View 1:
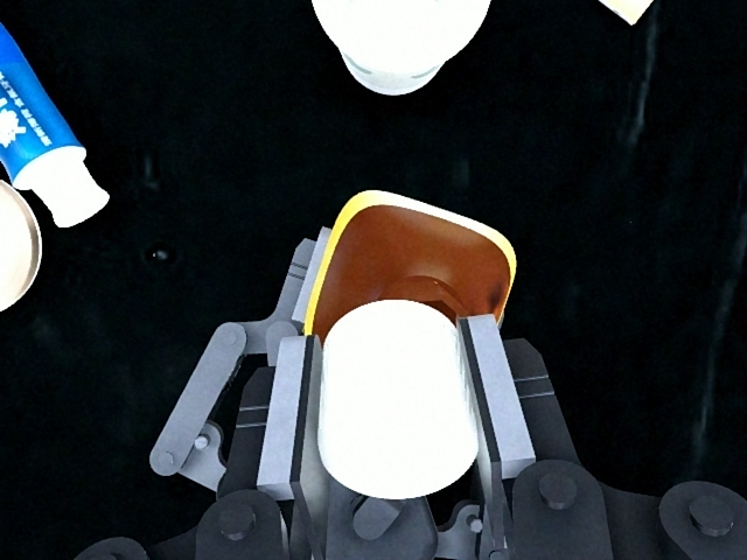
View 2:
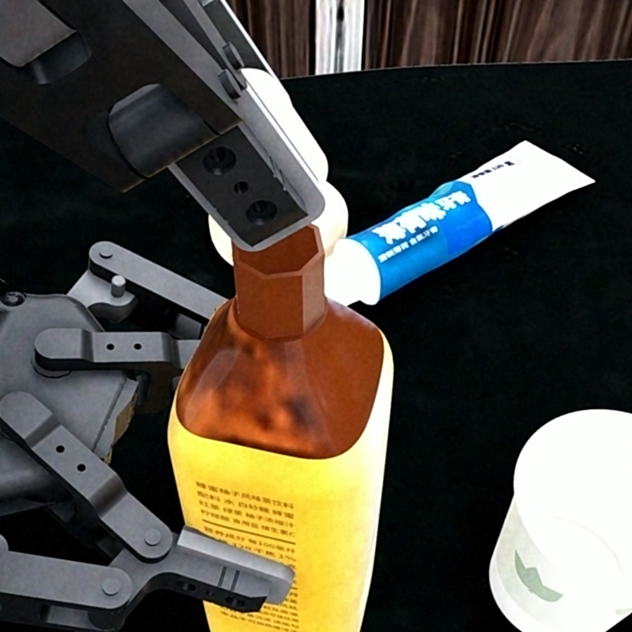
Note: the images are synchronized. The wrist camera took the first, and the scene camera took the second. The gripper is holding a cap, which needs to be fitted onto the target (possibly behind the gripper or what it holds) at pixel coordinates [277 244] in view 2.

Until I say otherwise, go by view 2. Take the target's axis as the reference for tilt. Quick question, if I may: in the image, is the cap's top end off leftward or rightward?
It is off 27° leftward.
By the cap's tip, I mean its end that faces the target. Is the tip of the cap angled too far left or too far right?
Too far right
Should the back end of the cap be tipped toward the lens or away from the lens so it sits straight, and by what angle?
Away from the lens, 2°
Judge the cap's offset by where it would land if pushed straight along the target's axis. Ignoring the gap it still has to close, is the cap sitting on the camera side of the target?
No
